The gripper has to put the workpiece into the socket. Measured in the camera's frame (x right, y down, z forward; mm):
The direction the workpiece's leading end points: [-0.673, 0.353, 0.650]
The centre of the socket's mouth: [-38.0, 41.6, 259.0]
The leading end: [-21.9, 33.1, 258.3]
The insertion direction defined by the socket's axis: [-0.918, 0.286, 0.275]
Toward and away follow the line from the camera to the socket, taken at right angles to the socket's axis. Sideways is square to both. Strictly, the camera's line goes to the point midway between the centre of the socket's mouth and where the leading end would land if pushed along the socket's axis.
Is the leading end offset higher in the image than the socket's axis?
yes

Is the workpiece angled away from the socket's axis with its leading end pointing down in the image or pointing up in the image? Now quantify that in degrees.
5.1° down

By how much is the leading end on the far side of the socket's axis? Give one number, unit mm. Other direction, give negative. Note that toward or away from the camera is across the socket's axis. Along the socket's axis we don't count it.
3.8

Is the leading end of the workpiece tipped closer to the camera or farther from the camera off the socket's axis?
farther
